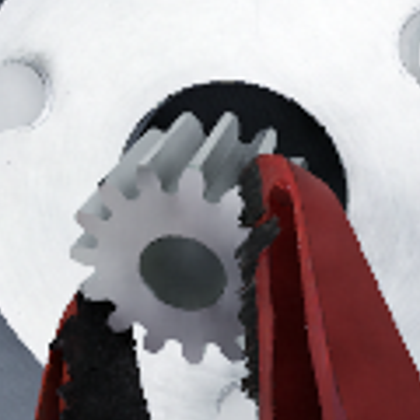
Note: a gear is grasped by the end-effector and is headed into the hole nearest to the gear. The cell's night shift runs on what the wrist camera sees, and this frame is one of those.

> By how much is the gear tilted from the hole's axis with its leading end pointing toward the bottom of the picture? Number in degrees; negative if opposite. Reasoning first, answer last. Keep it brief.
Leading end at [218, 207]
20 mm back along its center line: [190, 258]
If it were straight, that would be at [194, 239]
The difference has a component of 20.6 px toward the bottom of the picture
At about 5.2 px/mm, that's 20.6 / 5.2 = 4.0 mm
Its rear end leans asin(4.0 / 20) = 12° that way, so its leading end points toward the top of the picture
=> -12
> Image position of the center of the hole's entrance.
[228, 197]
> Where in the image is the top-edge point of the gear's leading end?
[213, 110]
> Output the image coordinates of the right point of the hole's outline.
[348, 201]
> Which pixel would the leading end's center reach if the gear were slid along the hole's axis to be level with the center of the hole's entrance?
[227, 196]
